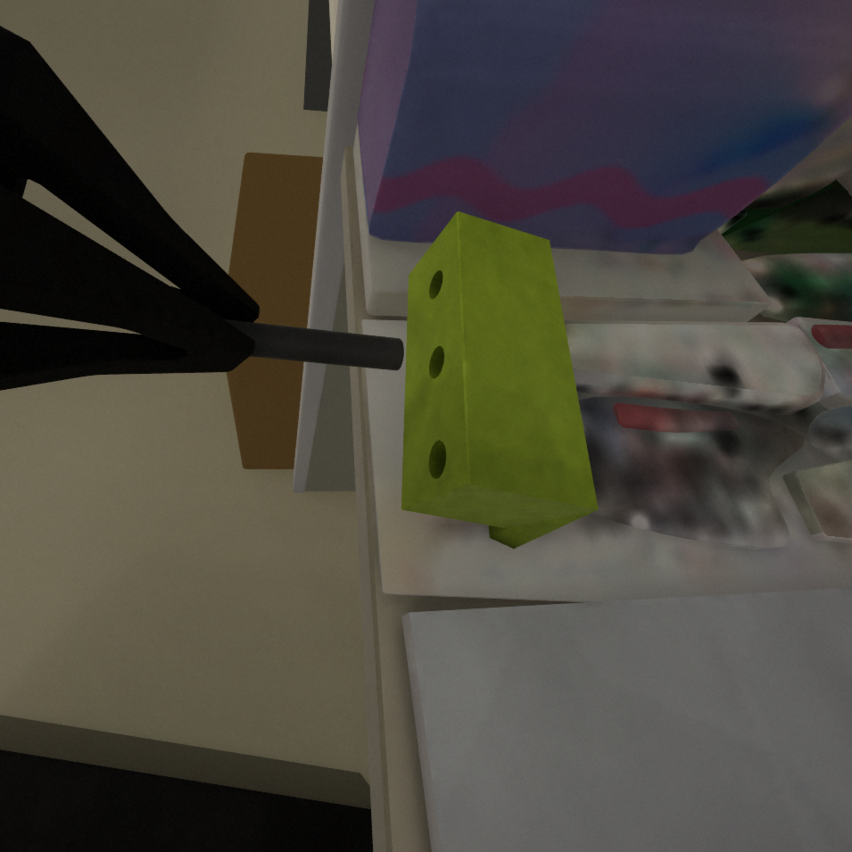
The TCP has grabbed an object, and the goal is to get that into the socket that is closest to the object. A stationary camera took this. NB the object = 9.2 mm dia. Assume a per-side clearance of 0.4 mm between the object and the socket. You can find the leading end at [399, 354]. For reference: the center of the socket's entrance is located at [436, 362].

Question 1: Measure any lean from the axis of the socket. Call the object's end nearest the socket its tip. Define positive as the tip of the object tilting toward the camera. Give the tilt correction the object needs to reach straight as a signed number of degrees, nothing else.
-3
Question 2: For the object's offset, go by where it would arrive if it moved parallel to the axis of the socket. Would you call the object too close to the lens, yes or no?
Yes
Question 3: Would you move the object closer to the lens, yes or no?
No
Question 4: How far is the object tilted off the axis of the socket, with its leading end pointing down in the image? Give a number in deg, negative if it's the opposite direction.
-8
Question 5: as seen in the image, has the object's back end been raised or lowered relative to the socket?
it's been lowered.
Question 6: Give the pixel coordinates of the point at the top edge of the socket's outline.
[440, 345]
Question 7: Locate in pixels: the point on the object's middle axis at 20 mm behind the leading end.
[329, 347]
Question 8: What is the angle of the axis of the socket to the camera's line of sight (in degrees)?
66
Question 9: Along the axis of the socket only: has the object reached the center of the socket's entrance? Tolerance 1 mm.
No
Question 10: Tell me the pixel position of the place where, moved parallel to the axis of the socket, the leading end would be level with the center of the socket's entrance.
[442, 365]
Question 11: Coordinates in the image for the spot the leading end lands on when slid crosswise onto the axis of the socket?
[395, 352]
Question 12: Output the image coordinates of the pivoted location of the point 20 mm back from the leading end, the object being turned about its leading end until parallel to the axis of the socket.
[332, 338]
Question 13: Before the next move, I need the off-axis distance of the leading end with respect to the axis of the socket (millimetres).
4
